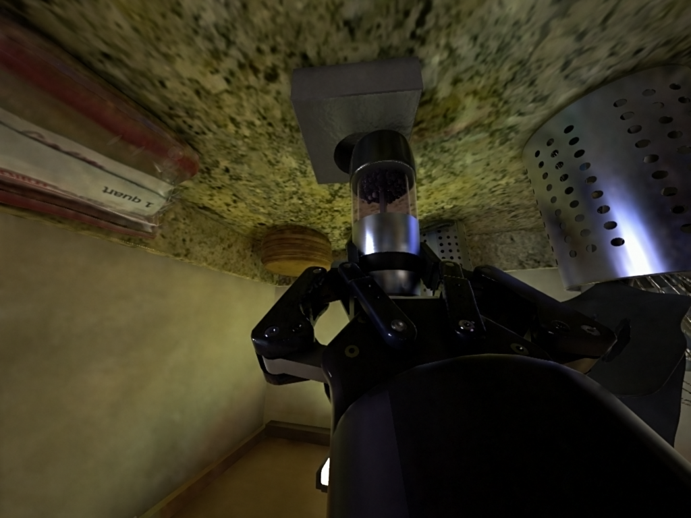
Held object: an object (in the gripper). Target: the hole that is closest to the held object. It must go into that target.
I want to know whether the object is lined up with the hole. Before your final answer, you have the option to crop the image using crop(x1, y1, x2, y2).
crop(220, 0, 570, 350)
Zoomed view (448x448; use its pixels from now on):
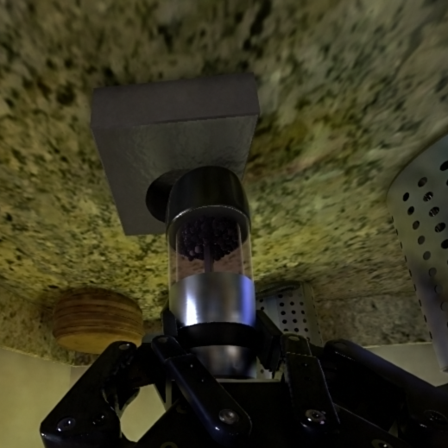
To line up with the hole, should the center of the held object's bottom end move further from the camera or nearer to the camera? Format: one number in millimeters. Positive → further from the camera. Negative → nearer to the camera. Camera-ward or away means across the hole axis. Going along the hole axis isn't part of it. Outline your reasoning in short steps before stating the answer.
Leading end at (205, 196), hole at (181, 200)
Gap along the axis ≈ 17.1 mm
Pushed straight in, it lands at (204, 178)
Its miss has a component of 18.8 px nearer to the camera
Scale that way ≈ 0.98 px/mm
Offset = 18.8 / 0.98 = 19.2 mm
=> 19.2
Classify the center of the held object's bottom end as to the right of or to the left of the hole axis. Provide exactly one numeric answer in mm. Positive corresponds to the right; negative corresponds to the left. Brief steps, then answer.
Leading end at (205, 196), hole at (181, 200)
Gap along the axis ≈ 17.1 mm
Pushed straight in, it lands at (204, 178)
Its miss has a component of 23.9 px to the right
Scale that way ≈ 1.24 px/mm
Offset = 23.9 / 1.24 = 19.3 mm
=> 19.3
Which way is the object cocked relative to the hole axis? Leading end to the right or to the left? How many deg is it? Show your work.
Leading end at (205, 196)
50 mm back along its center line: (208, 253)
If it were straight, that would be at (209, 253)
The difference has a component of 1.2 px to the left
At about 1.45 px/mm, that's 1.2 / 1.45 = 0.8 mm
Its back end leans asin(0.8 / 50) = 1° that way, so its leading end points to the right
=> 1° right
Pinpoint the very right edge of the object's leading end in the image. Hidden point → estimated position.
(242, 191)
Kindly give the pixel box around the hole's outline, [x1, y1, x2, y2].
[145, 168, 217, 225]
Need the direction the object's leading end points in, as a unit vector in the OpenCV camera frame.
[0.01, -0.96, 0.29]
